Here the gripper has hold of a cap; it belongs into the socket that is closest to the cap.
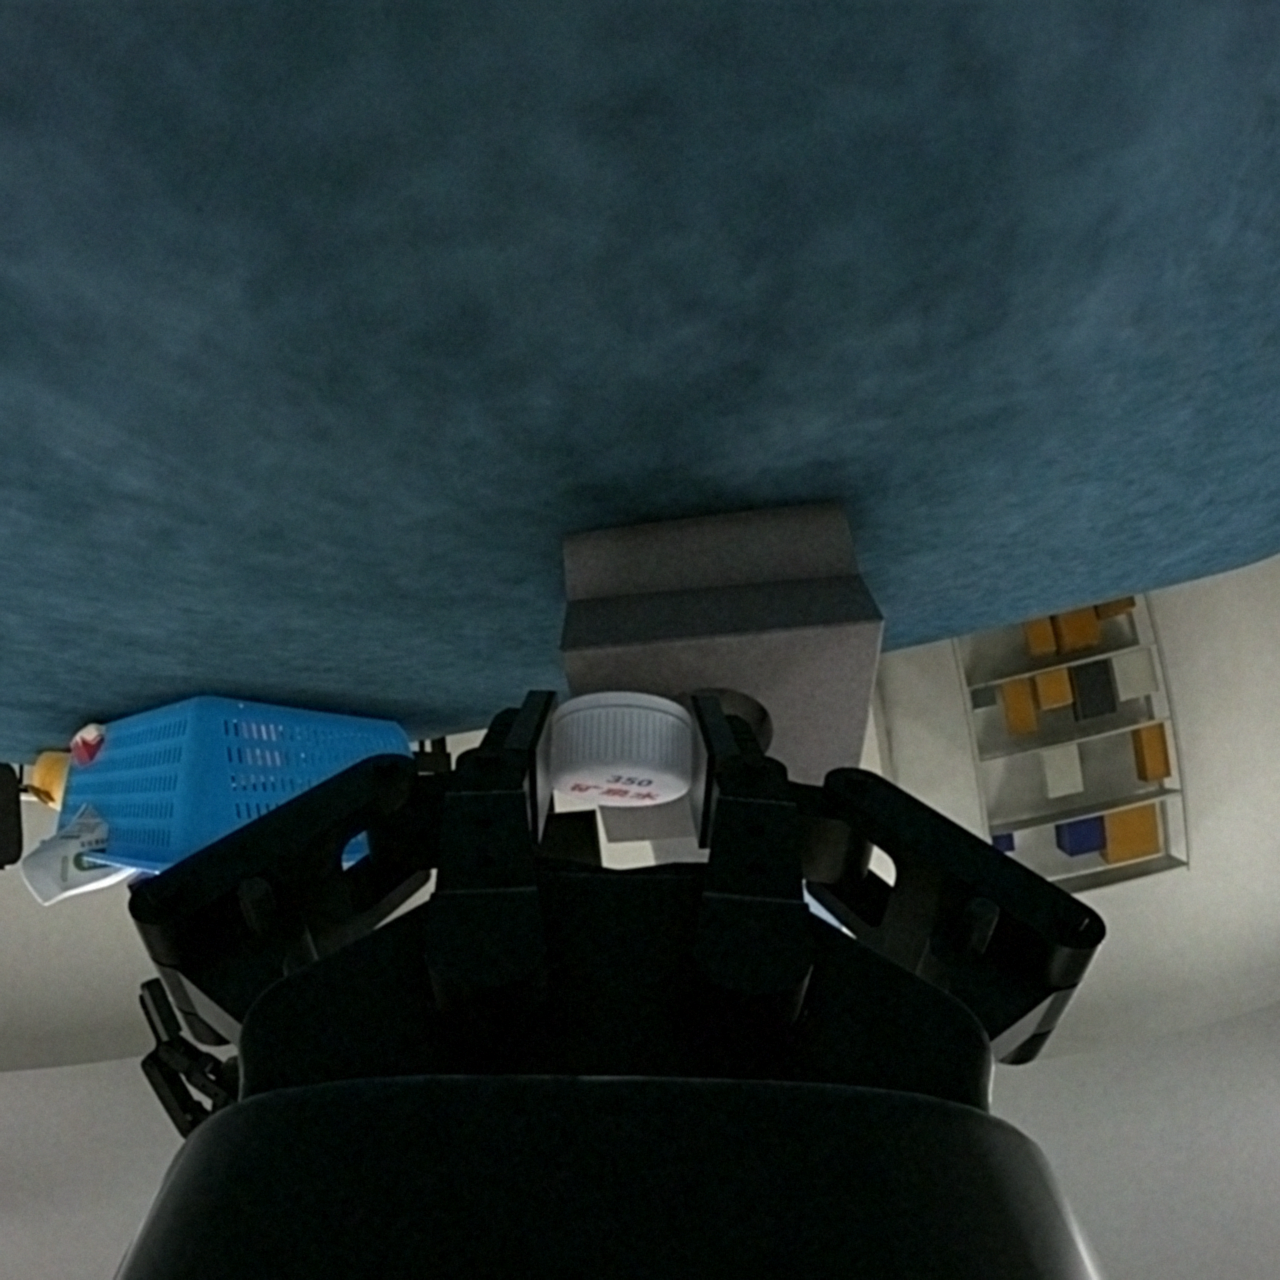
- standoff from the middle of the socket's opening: 15.8 mm
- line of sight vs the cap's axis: 67 degrees
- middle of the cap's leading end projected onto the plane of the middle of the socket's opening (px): (623, 678)
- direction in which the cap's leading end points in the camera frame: [0.01, -0.86, 0.51]
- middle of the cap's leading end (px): (622, 721)
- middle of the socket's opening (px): (706, 738)

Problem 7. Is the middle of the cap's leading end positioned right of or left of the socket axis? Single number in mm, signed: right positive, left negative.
-21.5

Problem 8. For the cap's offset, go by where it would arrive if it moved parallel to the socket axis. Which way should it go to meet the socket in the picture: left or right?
Right

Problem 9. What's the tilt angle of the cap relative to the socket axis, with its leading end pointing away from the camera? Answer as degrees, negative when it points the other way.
-23

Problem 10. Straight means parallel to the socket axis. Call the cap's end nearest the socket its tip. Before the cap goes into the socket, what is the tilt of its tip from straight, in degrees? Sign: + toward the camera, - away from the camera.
+23°
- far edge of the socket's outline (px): (706, 782)
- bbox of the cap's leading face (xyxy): [553, 691, 690, 745]
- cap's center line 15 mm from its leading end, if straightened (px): (621, 768)

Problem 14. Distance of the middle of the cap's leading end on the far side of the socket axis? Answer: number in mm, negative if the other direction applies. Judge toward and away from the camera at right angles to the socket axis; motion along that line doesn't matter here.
-24.0

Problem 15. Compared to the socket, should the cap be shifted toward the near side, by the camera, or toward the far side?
Toward the far side, 24.0 mm.
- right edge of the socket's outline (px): (773, 734)
